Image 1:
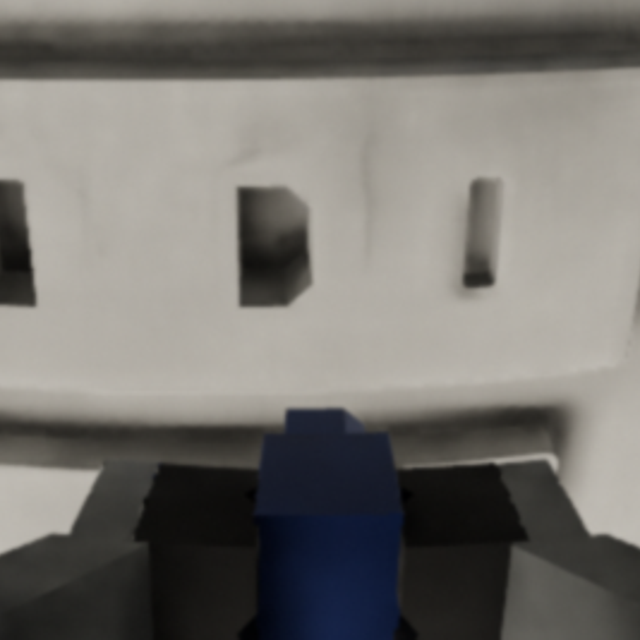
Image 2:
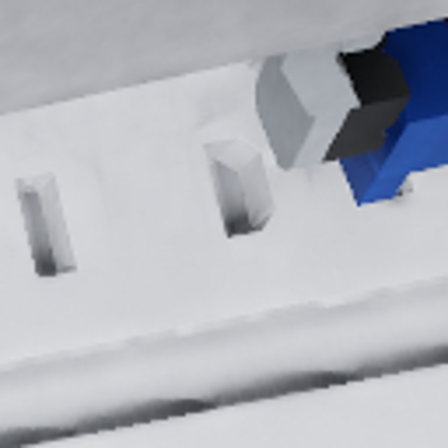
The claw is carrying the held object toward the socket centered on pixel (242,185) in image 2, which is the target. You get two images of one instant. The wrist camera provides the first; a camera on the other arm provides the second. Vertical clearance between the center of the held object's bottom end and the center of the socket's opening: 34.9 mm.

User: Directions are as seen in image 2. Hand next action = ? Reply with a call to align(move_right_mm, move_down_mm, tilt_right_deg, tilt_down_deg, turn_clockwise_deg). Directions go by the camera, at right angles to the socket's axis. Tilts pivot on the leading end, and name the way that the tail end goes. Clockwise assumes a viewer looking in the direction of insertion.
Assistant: align(-6.0, -9.1, 6, 13, 0)

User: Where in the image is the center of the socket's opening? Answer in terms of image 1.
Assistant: [275, 248]

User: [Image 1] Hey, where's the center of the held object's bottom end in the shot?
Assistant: [324, 475]

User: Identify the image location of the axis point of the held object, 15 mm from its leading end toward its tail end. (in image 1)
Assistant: [326, 547]

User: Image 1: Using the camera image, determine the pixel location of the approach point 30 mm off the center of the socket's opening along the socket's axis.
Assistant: [283, 378]

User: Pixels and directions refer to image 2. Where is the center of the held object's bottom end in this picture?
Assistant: [365, 160]

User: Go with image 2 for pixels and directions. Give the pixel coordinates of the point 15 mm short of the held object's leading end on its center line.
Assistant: [396, 105]

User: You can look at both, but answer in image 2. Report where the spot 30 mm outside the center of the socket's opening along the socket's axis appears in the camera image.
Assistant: [313, 120]

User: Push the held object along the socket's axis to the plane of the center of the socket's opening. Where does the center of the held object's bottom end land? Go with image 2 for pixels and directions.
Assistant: [276, 231]

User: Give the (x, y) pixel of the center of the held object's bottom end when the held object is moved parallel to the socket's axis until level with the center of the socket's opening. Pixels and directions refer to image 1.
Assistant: [306, 310]

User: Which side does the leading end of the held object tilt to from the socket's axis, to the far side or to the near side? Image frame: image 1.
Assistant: Far side
